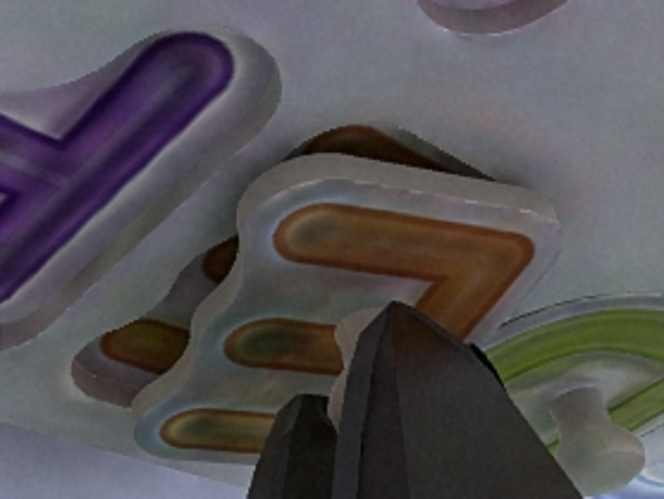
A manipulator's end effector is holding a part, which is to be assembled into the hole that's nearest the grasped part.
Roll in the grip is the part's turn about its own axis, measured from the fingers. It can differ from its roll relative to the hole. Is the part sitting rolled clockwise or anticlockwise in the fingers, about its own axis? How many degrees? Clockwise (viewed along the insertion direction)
anticlockwise, 15 degrees
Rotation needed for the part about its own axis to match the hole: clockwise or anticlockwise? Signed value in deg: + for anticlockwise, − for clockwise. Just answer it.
-18
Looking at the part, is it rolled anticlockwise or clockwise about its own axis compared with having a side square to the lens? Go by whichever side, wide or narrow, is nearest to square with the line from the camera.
clockwise
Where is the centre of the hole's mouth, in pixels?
(305, 308)
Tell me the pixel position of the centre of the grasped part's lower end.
(327, 324)
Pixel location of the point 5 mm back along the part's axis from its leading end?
(337, 366)
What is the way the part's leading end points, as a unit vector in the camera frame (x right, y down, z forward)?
[-0.17, -0.83, 0.53]
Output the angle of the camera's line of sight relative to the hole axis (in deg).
55 degrees
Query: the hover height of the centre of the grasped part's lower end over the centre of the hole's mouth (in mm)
2.3 mm
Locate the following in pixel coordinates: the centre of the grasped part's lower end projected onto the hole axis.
(309, 326)
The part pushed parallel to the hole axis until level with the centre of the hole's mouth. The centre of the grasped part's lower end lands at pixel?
(322, 306)
